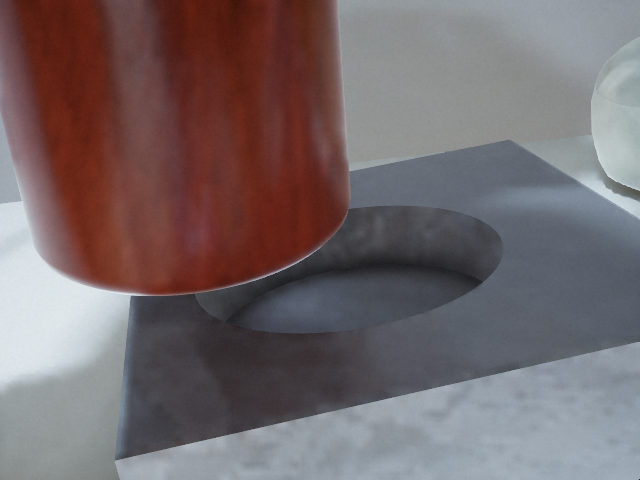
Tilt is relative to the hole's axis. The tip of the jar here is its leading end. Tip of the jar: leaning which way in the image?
Left

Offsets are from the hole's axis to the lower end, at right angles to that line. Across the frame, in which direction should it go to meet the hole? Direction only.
right

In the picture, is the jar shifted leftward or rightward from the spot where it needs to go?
It's shifted leftward.

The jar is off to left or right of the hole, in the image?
Left

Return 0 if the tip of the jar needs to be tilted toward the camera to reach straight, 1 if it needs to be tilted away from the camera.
0

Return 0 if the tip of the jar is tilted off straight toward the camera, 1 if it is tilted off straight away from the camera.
1

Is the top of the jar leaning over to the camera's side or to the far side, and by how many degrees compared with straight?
To the camera's side, 6 degrees.
